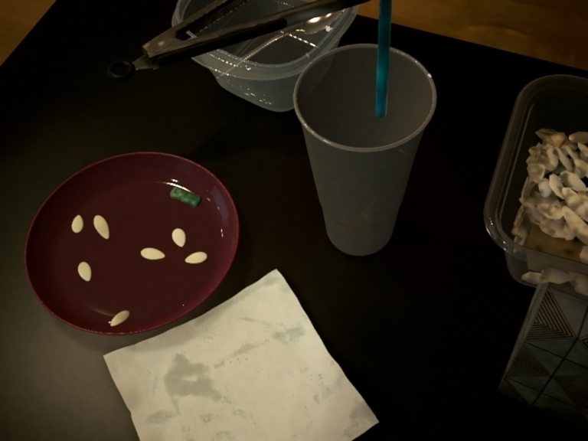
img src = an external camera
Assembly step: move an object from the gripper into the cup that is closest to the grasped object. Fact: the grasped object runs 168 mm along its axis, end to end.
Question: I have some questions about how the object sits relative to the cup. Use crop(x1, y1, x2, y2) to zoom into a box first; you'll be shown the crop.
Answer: crop(190, 0, 500, 310)
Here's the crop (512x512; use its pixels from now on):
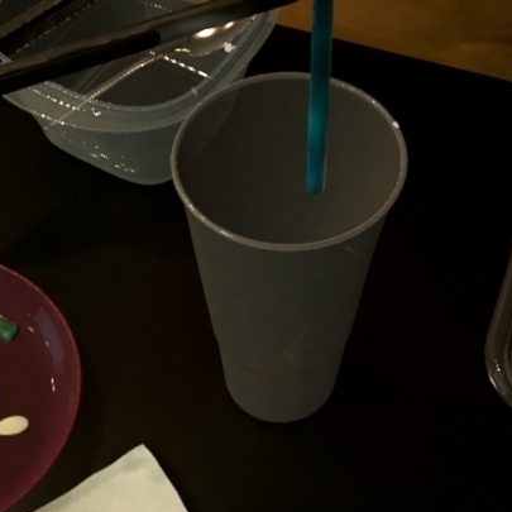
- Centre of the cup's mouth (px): (288, 155)
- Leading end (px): (315, 189)
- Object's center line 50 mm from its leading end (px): (319, 100)
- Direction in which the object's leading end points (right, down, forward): [0.07, 0.55, 0.83]

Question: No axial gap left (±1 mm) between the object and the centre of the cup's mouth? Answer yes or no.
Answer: Yes
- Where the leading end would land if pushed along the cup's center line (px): (315, 190)
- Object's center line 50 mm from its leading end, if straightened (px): (320, 101)
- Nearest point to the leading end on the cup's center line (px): (288, 154)

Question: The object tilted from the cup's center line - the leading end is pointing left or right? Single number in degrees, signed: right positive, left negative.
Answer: 1

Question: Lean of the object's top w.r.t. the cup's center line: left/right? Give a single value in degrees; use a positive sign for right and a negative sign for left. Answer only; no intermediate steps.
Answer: -1

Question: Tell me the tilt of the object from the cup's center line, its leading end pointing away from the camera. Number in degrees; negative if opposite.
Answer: 0

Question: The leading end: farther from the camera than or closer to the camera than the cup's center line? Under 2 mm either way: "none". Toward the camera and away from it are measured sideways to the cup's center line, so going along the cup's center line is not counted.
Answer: Closer

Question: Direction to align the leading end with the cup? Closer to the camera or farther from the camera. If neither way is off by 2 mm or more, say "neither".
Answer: Farther
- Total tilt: 1°
